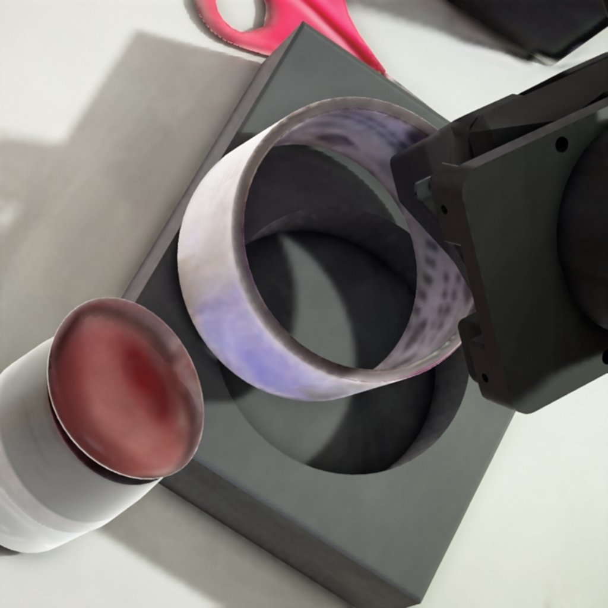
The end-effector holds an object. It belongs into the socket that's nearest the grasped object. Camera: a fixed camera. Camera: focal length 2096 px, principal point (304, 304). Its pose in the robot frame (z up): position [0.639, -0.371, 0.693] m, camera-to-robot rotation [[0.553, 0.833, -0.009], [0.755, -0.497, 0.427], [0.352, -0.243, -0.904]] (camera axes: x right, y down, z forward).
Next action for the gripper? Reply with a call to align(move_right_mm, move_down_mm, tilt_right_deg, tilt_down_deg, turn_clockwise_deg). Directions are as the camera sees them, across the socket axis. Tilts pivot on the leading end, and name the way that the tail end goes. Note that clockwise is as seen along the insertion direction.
align(14.3, 19.5, -3, -4, 0)
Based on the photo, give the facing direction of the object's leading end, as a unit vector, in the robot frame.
[-0.10, 0.00, -1.00]
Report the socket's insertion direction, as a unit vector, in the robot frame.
[0.00, 0.00, -1.00]
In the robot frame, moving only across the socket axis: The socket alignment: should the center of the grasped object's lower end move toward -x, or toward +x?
+x
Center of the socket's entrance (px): (345, 338)
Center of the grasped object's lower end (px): (305, 266)
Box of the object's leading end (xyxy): [178, 133, 426, 401]
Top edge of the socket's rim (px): (344, 206)
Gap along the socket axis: 0.45 cm
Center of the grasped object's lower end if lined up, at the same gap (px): (350, 335)
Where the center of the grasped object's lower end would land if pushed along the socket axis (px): (299, 270)
